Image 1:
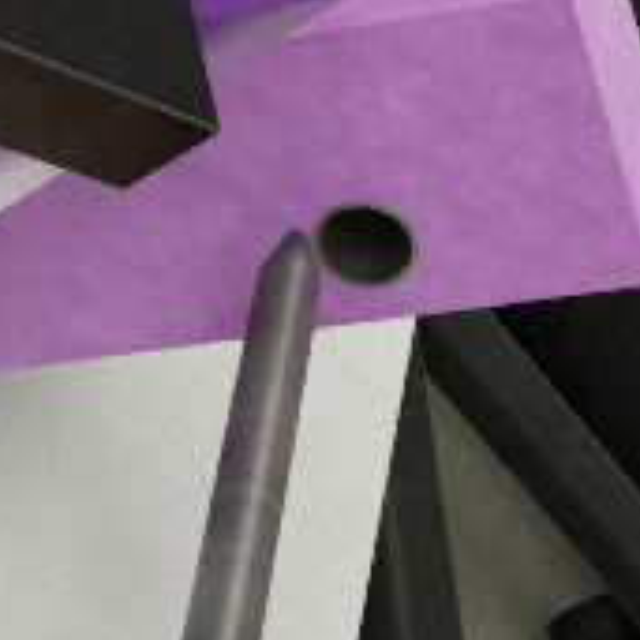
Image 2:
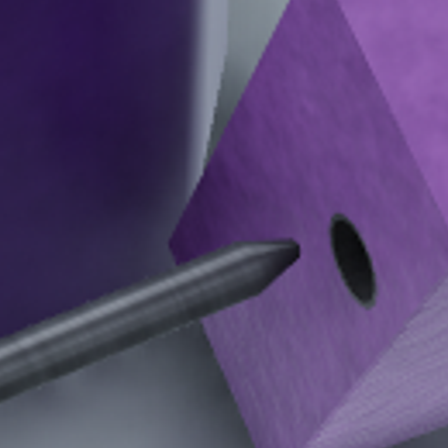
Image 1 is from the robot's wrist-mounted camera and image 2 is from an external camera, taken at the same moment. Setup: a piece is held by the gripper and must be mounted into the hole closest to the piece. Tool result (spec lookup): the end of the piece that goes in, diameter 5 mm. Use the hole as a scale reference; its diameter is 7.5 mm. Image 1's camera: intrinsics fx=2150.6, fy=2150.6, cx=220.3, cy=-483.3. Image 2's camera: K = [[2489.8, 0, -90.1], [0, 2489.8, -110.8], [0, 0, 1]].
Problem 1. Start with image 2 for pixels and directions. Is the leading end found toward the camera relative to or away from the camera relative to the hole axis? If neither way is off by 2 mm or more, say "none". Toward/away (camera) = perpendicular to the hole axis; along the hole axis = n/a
away
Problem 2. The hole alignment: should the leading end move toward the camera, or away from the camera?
toward
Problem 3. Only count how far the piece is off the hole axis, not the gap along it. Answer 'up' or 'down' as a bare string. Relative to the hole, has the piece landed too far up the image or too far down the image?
up
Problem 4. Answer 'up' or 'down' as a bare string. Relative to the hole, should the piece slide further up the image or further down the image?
down
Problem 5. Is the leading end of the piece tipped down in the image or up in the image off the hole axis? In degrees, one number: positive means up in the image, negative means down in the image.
+3.7
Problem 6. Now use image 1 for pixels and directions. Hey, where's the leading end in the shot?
(298, 235)
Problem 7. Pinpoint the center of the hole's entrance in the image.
(365, 245)
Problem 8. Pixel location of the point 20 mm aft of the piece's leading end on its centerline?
(259, 440)
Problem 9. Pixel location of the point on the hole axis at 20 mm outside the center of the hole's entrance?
(337, 434)
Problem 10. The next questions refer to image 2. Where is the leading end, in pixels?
(297, 247)
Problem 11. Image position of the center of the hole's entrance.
(352, 260)
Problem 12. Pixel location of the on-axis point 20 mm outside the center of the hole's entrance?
(140, 332)
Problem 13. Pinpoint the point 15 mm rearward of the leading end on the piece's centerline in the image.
(145, 310)
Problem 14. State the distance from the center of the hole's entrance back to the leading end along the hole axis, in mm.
2.5 mm
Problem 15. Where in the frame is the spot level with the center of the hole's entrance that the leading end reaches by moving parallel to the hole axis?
(323, 238)
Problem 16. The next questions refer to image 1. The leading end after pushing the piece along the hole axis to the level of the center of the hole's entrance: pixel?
(302, 214)
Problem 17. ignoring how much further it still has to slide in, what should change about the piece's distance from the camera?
make it farther
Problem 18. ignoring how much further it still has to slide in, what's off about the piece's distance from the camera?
it's too close
